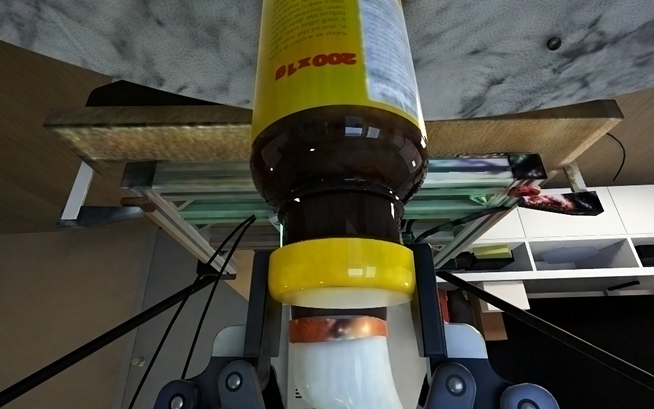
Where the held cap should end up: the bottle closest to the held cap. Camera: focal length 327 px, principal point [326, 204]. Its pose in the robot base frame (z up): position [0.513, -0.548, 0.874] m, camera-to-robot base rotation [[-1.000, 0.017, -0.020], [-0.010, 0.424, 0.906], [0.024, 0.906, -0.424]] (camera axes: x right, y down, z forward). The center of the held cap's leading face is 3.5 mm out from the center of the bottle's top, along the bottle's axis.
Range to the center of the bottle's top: 13.5 cm
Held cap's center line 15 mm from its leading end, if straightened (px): [344, 300]
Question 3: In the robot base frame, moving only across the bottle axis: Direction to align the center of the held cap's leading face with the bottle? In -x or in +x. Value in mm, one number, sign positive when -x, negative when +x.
0.4
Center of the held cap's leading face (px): [342, 260]
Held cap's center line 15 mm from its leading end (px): [342, 300]
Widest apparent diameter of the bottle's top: 122 px
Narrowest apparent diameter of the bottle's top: 35 px
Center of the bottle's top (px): [342, 254]
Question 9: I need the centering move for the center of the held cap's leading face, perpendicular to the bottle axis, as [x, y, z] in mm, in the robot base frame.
[-0.4, 3.8, 0.0]
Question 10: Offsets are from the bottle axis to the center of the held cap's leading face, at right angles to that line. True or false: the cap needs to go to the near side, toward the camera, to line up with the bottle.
False
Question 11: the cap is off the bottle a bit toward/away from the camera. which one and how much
toward, 3.9 mm
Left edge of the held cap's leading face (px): [270, 261]
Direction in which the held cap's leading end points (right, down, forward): [0.01, -0.91, 0.42]
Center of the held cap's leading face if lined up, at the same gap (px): [342, 263]
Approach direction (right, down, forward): [-0.02, -0.91, 0.42]
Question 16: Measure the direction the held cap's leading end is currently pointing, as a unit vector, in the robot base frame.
[-0.03, -0.01, -1.00]
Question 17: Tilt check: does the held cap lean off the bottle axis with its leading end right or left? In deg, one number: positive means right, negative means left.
1.8
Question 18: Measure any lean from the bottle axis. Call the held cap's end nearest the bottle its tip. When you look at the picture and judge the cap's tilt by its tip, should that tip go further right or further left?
The tip should go further left.
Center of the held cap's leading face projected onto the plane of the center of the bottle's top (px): [341, 252]
